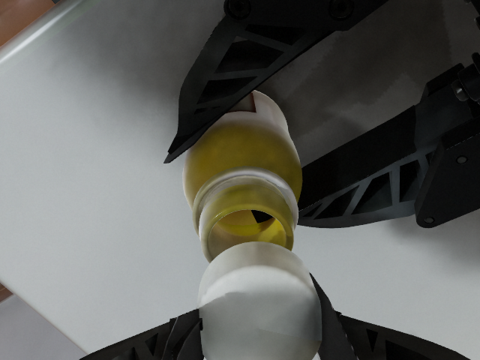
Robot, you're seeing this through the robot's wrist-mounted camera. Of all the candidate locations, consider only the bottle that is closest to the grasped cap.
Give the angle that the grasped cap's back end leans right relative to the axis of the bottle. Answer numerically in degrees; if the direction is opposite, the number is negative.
0
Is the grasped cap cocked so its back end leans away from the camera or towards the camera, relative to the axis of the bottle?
Towards
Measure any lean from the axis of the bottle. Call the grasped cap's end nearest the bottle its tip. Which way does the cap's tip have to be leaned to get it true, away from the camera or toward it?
Toward
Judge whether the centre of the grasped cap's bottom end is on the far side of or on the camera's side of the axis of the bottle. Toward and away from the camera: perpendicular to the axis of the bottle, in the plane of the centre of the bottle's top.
Far side
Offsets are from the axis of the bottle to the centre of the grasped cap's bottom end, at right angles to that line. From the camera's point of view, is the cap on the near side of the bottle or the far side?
The far side.
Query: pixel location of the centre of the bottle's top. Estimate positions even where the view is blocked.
(250, 246)
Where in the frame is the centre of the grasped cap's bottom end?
(256, 296)
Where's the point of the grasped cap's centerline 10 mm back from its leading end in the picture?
(258, 314)
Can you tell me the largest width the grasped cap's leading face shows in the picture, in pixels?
116
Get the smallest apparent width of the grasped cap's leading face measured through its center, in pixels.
107
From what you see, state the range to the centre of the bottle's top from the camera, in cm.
12.6 cm
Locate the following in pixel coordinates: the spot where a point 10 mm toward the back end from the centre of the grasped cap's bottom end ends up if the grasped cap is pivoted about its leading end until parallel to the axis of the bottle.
(259, 324)
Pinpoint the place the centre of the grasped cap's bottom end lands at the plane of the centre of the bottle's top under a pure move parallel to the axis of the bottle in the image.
(254, 274)
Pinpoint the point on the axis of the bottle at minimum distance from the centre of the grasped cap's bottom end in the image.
(251, 267)
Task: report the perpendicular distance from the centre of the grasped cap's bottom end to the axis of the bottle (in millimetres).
10
